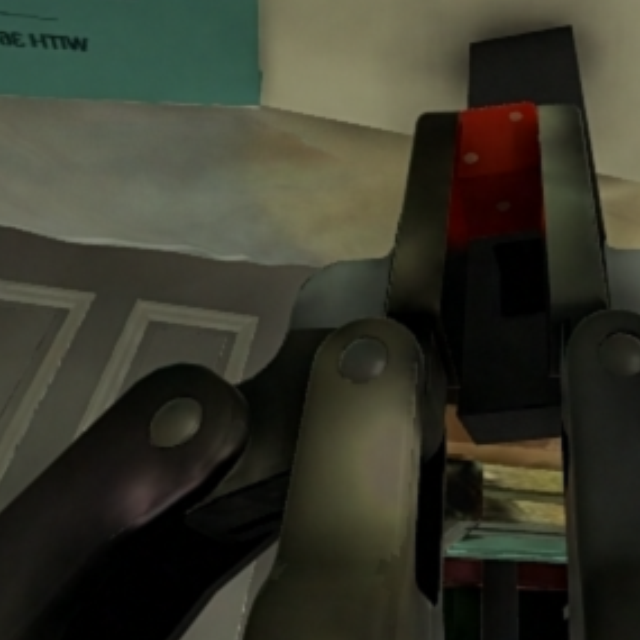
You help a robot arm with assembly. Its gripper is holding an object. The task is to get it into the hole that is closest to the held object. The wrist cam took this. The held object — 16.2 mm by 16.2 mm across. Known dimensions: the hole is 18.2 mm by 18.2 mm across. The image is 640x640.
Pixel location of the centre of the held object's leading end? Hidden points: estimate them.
(499, 201)
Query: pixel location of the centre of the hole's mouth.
(534, 274)
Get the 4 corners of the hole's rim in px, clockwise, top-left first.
(490, 244), (574, 233), (583, 307), (491, 318)
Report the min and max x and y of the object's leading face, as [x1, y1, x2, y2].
[451, 164, 551, 243]
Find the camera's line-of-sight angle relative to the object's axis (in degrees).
41
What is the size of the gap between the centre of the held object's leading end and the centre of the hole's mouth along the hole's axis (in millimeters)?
22
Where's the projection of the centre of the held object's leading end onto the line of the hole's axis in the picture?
(514, 205)
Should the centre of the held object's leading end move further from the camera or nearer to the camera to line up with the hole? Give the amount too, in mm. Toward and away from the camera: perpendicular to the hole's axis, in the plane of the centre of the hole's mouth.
2 mm nearer
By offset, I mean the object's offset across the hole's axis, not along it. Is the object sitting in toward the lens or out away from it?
out
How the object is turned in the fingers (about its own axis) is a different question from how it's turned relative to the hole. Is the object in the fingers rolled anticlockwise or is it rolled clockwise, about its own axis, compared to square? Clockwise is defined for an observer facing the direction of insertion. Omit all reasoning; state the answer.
anticlockwise
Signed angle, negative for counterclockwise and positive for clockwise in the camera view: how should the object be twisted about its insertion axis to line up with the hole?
7°
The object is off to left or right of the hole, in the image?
Left
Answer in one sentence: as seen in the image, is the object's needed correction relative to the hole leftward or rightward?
Its needed correction is rightward.
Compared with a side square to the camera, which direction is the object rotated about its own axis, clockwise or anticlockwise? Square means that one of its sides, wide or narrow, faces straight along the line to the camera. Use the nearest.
anticlockwise
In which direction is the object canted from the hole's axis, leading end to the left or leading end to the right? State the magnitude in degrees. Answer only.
8° left
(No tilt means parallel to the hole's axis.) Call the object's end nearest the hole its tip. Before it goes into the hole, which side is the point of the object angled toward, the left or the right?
It's angled toward the left.
